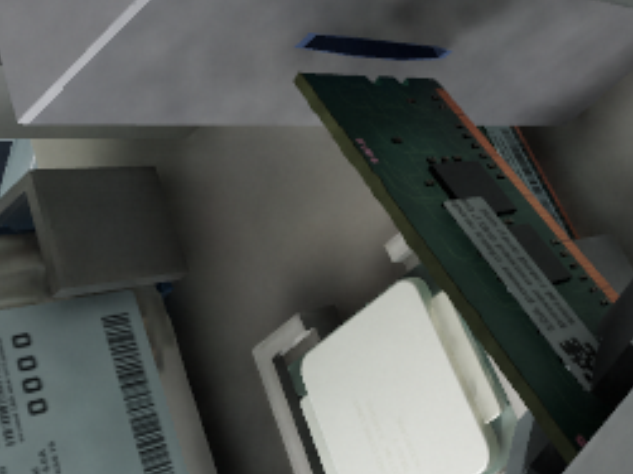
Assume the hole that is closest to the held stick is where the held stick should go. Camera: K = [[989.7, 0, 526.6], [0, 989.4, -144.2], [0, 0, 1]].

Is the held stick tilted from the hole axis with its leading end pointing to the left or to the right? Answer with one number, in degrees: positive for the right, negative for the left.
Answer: -10
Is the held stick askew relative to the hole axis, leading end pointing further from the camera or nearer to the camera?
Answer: further
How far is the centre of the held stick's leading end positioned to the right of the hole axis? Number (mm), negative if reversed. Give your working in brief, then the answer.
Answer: Leading end at (370, 79), hole at (380, 49)
Gap along the axis ≈ 4.0 mm
Pushed straight in, it lands at (359, 57)
Its miss has a component of 21.9 px to the left
Scale that way ≈ 6.7 px/mm
Offset = 21.9 / 6.7 = 3.3 mm
=> -3.3
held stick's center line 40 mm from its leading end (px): (536, 291)
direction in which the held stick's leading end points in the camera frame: [-0.62, -0.55, 0.56]
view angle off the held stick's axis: 59 degrees
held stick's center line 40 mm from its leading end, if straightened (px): (494, 334)
